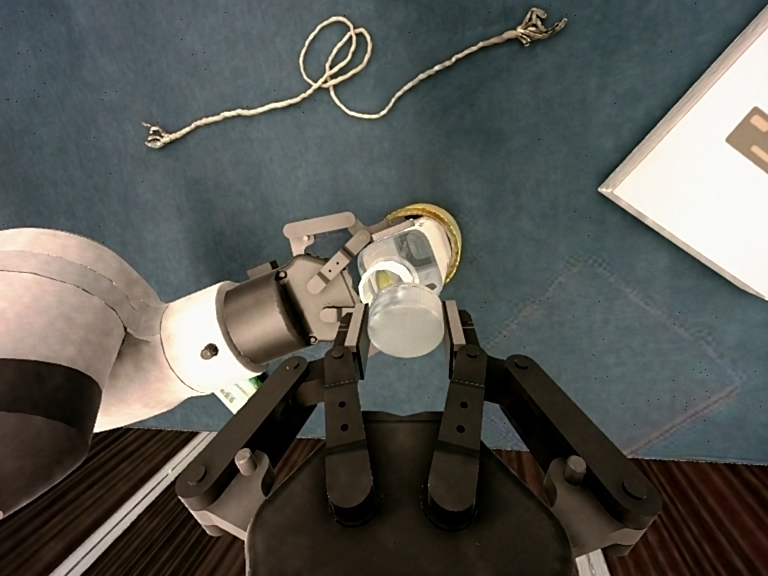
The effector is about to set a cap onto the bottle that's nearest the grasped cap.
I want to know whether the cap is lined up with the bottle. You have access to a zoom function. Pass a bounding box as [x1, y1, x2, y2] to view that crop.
[320, 180, 520, 380]
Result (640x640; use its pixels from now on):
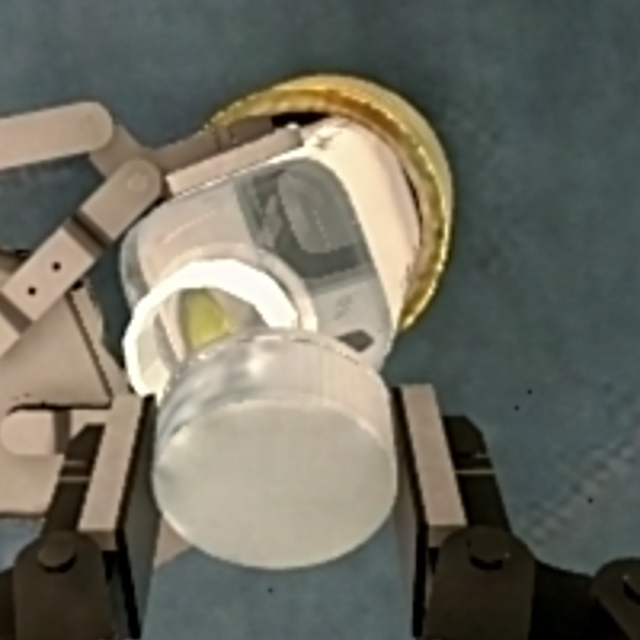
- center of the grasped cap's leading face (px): (274, 417)
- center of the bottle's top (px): (205, 358)
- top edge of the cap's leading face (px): (276, 324)
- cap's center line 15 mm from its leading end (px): (273, 477)
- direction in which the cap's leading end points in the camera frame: [0.06, -0.61, 0.79]
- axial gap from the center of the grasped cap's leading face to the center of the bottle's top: 26 mm
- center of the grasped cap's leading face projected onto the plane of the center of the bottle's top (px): (299, 368)

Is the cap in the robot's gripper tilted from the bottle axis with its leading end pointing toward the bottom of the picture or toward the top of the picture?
up

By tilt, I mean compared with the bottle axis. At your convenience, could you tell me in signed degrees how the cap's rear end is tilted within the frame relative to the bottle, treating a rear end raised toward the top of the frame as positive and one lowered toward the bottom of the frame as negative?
-19°

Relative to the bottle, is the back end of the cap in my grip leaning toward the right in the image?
Yes

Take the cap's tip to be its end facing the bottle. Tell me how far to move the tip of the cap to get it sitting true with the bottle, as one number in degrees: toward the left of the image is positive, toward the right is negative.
-10°
